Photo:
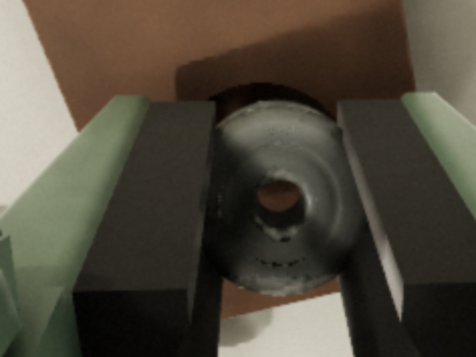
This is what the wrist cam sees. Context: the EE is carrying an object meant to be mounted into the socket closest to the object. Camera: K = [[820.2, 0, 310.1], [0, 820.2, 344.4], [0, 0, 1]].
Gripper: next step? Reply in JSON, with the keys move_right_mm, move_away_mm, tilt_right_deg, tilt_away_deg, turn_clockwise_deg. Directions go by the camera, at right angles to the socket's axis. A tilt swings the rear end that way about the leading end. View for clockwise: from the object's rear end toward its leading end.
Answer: {"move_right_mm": -1.9, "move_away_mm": 0.7, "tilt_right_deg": 0, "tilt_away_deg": 16, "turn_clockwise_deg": 0}
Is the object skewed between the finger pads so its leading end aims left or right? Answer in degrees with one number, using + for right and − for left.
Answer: 0
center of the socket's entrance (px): (262, 174)
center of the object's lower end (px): (277, 188)
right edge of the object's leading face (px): (362, 183)
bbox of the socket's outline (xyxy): [169, 83, 352, 254]
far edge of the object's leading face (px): (283, 271)
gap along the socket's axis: 6.3 mm
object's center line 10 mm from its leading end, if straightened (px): (281, 224)
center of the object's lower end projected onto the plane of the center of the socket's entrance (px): (276, 168)
